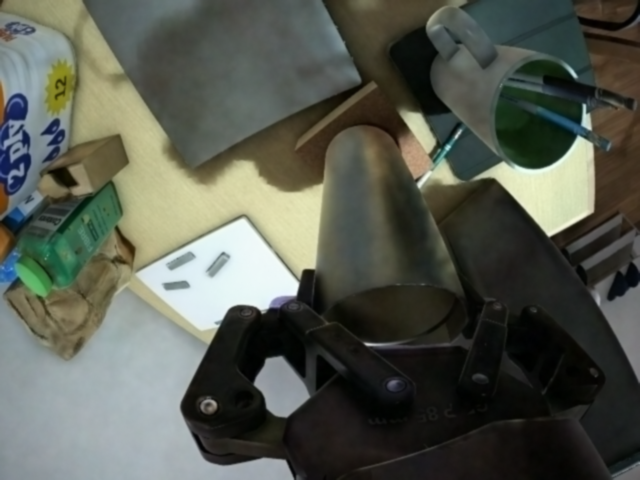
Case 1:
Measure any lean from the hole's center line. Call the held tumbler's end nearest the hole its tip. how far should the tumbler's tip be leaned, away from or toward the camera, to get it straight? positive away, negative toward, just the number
+1.5°

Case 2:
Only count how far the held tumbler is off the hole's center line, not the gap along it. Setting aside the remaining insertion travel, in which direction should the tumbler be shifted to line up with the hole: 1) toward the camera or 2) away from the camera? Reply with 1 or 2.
2

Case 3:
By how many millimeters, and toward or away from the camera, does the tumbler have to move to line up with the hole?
7.5 mm away from the camera.

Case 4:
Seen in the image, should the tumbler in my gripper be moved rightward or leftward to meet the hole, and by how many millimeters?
Rightward, 4.9 mm

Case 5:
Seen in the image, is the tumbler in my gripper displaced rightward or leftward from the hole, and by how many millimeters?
Leftward, 4.9 mm
